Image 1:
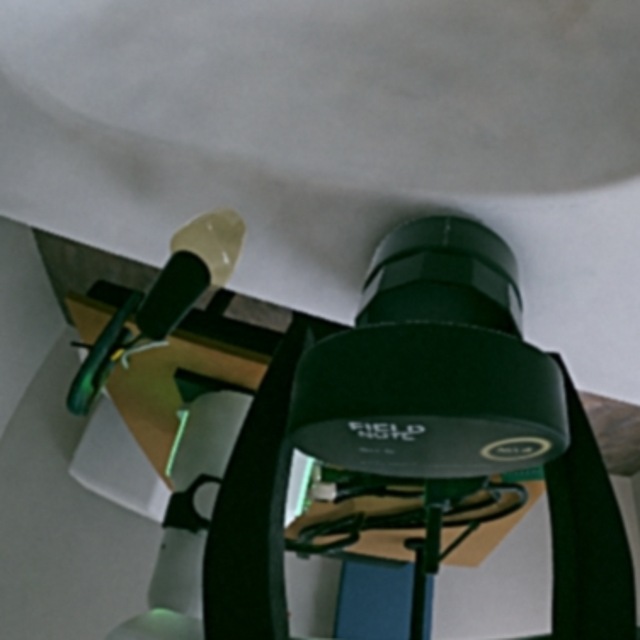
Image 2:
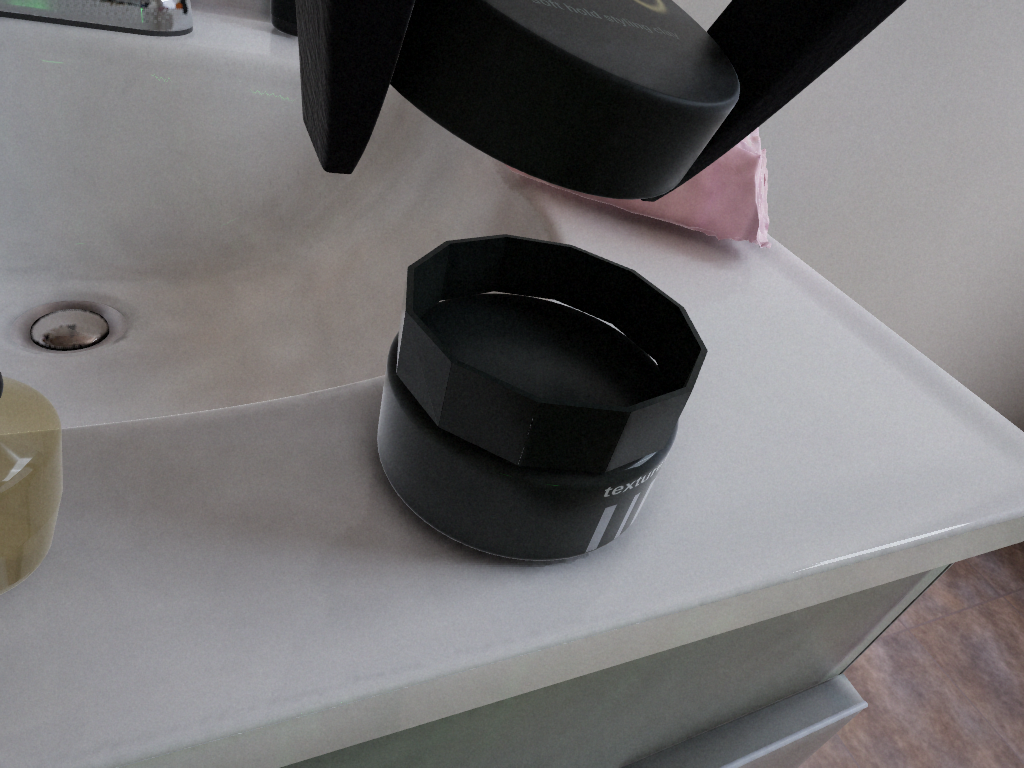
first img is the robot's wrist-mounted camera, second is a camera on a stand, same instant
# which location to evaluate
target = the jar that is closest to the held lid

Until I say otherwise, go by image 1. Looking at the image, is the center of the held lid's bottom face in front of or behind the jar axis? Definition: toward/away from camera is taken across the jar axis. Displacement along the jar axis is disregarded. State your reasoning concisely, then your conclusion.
Image 1: leading end at [428, 387], jar at [436, 346]
Image 2: leading end at [526, 81], jar at [557, 308]
Let g be the gap along the axis, d the offset away from image 1's camera, and s the offset to the right in image 1
s ≈ -1.0 mm
In image 1 it looks 11.6 mm out along the axis: 0.75 g + 0.66 d = 11.6
In image 2 it looks 41.0 mm out along the axis: 0.87 g - 0.33 d + 0.37 s = 41.0
Solving: g = 37.9 mm, d = -25.5 mm
Final answer: In front
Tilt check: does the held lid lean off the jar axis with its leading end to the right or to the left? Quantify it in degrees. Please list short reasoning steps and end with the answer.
Leading end at [428, 387]
10 mm back along its center line: [427, 422]
If it were straight, that would be at [425, 418]
The difference has a component of 3.1 px to the right
At about 3.77 px/mm, that's 3.1 / 3.77 = 0.8 mm
Its tail end leans asin(0.8 / 10) = 5° that way, so its leading end points to the left
Final answer: Left, 5 deg
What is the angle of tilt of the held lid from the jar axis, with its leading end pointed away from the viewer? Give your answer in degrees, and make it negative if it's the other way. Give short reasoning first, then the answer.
Leading end at [428, 387]
10 mm back along its center line: [427, 422]
If it were straight, that would be at [425, 418]
The difference has a component of 4.7 px away from the viewer
At about 1.94 px/mm, that's 4.7 / 1.94 = 2.4 mm
Its tail end leans asin(2.4 / 10) = 14° that way, so its leading end points toward the viewer
Final answer: -14
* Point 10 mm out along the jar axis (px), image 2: [570, 267]
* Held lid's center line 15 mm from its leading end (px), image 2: [561, 6]
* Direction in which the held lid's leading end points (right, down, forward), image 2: [-0.42, 0.61, 0.67]
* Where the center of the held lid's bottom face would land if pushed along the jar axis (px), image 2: [488, 250]
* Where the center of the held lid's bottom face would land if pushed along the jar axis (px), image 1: [440, 297]
